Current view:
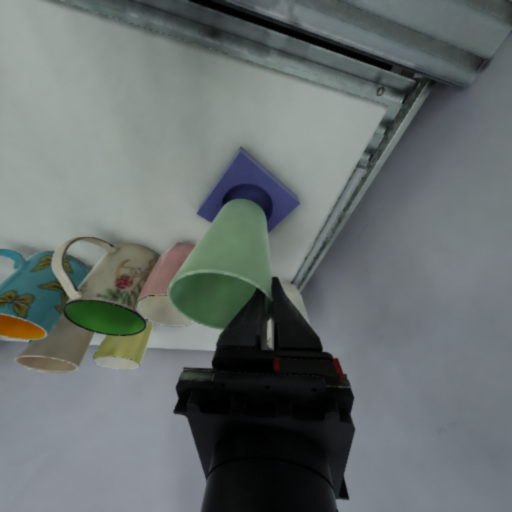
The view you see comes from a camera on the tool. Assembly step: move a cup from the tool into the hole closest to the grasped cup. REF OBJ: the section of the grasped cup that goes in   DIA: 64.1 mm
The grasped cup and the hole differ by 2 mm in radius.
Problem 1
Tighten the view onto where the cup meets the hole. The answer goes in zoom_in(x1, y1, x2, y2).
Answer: zoom_in(140, 130, 360, 350)
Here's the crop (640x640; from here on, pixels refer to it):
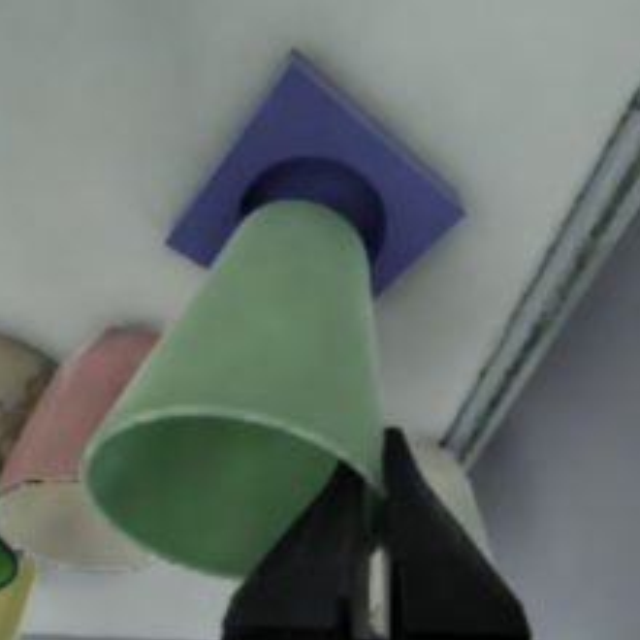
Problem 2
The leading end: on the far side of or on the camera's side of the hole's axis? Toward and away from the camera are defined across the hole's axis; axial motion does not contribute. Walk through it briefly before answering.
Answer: Leading end at (300, 260), hole at (311, 229)
Gap along the axis ≈ 12.1 mm
Pushed straight in, it lands at (300, 245)
Its miss has a component of 16.4 px away from the camera
Scale that way ≈ 1.91 px/mm
Offset = 16.4 / 1.91 = 8.6 mm
Answer: far side
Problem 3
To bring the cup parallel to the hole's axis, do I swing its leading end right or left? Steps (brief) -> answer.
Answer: Leading end at (300, 260)
50 mm back along its center line: (281, 332)
If it were straight, that would be at (297, 332)
The difference has a component of 16.7 px left
At about 2.61 px/mm, that's 16.7 / 2.61 = 6.4 mm
Its tail end leans asin(6.4 / 50) = 7° that way, so its leading end points right
Answer: left
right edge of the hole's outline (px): (386, 232)
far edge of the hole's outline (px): (310, 290)
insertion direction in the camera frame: [-0.03, -0.69, 0.72]
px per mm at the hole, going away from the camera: 2.0
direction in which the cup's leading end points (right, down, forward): [0.10, -0.69, 0.72]
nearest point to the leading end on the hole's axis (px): (311, 244)
